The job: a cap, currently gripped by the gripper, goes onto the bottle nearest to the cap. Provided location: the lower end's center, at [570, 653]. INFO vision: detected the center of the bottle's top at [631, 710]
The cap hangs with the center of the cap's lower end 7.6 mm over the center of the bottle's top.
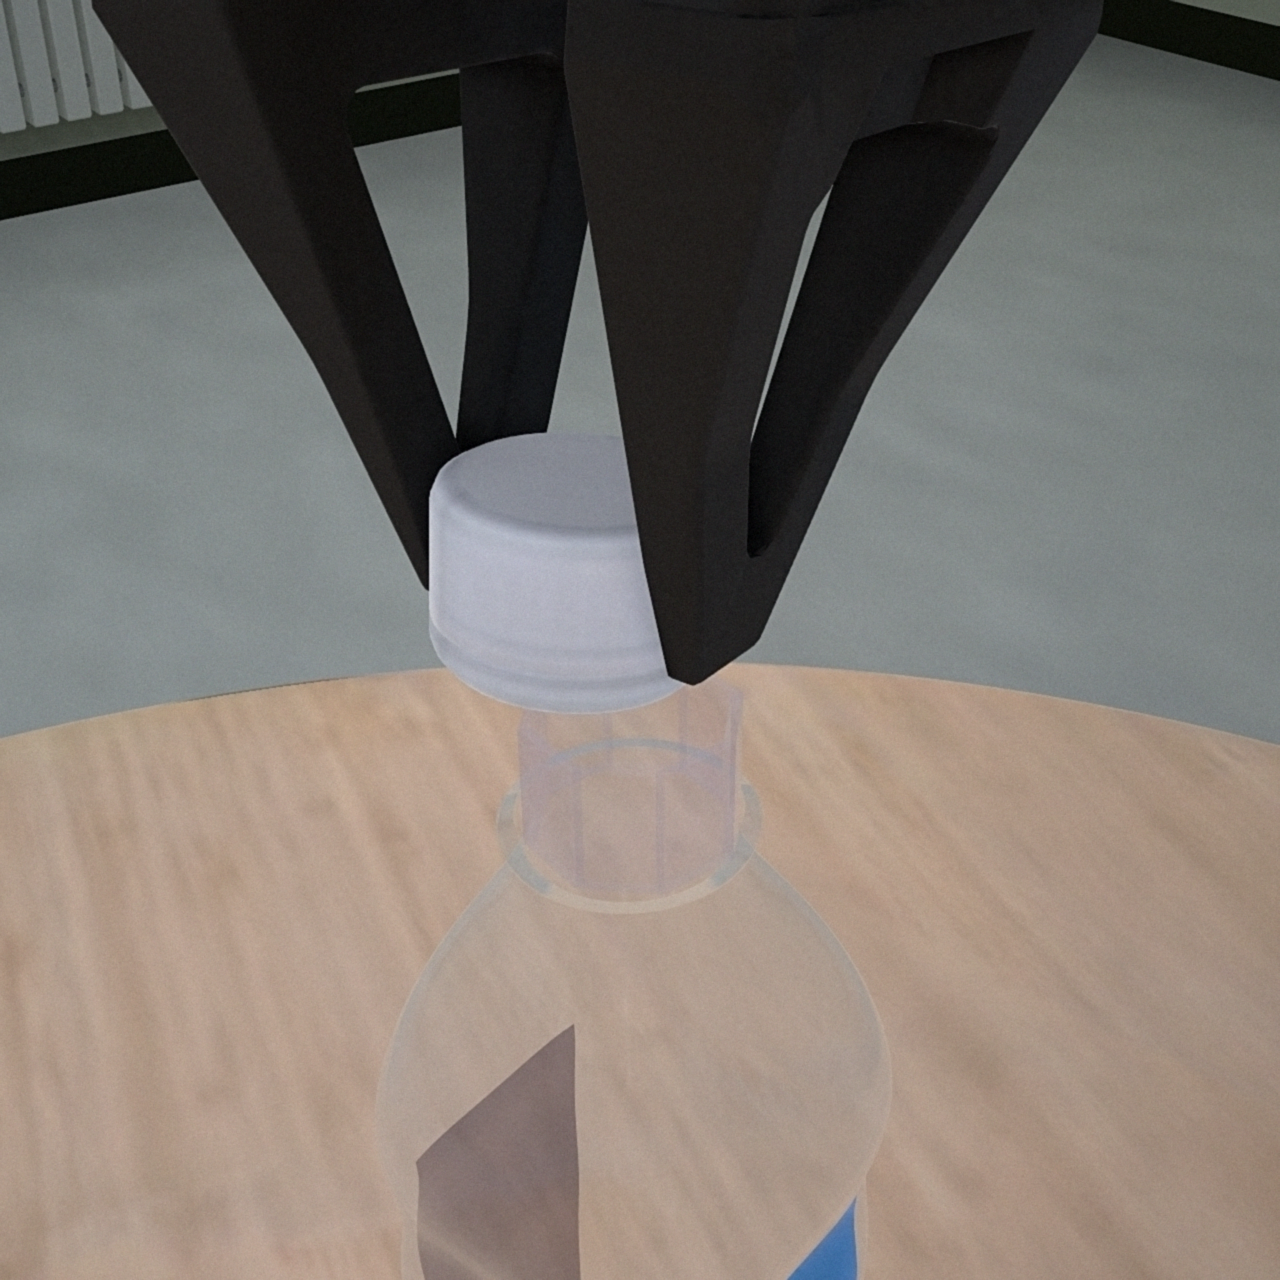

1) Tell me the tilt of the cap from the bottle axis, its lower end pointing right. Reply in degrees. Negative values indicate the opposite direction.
-4
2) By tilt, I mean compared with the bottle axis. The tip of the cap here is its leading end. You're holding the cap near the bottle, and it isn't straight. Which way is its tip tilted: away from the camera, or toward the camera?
toward
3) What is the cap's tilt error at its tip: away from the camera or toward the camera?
The tip is off by 5° toward the camera.
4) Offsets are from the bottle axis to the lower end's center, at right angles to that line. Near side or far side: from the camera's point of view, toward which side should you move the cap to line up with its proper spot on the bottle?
Near side
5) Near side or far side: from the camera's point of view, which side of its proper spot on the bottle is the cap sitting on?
Far side
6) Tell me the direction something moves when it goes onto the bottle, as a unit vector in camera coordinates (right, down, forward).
[0.01, 0.84, 0.54]
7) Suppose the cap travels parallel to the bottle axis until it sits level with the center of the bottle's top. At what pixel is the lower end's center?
[572, 707]
